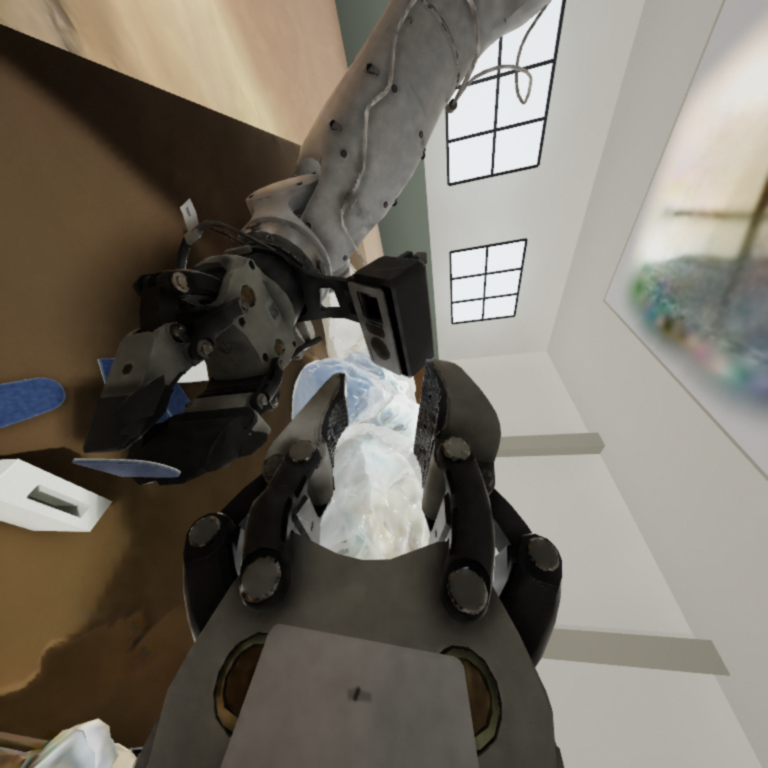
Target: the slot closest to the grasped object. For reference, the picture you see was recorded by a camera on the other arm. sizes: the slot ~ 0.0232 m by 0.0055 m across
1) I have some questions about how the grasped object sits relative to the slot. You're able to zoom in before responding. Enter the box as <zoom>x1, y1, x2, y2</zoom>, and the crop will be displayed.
<zoom>0, 340, 310, 650</zoom>
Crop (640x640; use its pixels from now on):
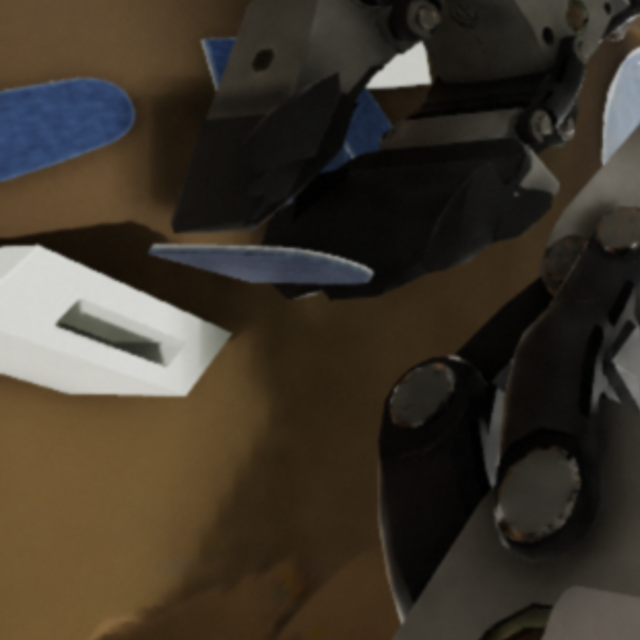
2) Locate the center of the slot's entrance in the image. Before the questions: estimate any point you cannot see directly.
(125, 334)
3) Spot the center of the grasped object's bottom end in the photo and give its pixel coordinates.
(204, 264)
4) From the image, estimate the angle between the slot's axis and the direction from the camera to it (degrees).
31°
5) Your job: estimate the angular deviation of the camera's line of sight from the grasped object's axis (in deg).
32°
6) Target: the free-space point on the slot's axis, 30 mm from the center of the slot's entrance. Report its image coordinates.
(238, 334)
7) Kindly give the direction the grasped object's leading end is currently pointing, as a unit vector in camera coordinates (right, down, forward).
[-0.97, 0.05, 0.22]
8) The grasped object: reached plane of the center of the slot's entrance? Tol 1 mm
No
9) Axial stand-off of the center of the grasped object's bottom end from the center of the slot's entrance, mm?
27 mm
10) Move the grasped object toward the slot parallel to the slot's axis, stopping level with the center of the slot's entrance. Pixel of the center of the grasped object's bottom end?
(103, 267)
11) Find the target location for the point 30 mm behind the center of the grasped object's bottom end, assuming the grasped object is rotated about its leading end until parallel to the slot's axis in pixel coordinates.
(329, 260)
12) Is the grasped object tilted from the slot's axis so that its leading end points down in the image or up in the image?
Up
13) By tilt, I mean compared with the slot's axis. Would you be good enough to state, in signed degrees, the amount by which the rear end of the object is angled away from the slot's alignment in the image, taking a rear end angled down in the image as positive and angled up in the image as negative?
+2°
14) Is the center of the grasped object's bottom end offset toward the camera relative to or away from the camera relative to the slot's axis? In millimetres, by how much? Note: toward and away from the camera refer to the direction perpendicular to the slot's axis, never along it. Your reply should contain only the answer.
Toward, 7 mm
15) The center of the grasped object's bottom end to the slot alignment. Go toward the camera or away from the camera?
Away
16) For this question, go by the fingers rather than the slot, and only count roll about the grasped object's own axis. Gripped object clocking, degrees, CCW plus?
+11°
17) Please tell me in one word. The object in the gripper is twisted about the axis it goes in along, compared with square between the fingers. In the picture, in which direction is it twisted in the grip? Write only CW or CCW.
CCW
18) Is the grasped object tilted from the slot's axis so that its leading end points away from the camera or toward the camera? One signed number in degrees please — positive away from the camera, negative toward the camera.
1
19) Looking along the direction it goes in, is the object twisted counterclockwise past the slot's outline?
Yes.
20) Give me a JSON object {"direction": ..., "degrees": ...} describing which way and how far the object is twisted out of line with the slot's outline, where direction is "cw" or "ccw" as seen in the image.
{"direction": "ccw", "degrees": 11}
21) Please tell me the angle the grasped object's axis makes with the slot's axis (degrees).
3°
